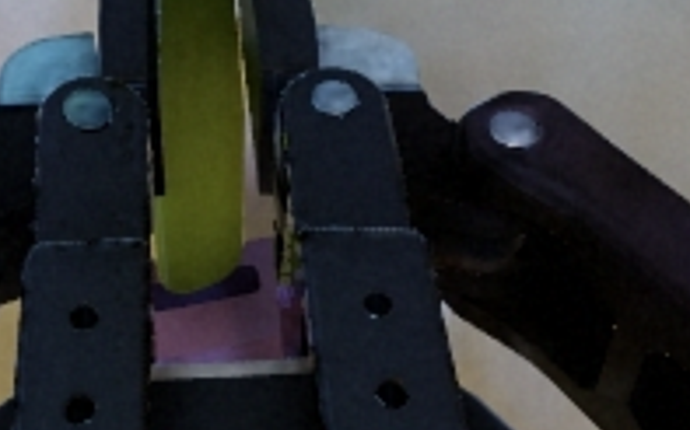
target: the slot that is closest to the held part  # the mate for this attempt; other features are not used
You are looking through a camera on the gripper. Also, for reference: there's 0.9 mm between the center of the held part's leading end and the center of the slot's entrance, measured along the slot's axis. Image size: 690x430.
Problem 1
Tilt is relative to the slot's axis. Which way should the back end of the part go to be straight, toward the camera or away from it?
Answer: Toward the camera, by 3.8°.

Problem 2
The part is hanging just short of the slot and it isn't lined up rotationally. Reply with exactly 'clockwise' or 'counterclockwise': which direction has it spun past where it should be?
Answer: counterclockwise

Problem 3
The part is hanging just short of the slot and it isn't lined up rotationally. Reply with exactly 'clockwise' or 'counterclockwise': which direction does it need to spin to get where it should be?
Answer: clockwise

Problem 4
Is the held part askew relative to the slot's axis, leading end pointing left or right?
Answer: Left

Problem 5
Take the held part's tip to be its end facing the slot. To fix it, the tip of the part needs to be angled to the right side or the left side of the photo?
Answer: It needs to be angled to the right side.

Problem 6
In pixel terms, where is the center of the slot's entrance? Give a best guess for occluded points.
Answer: (200,288)

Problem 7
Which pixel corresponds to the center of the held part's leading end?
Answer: (201,284)

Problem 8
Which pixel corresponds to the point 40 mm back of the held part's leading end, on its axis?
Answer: (194,61)

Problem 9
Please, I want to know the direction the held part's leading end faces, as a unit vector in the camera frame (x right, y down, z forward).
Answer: [0.02, 0.90, 0.43]
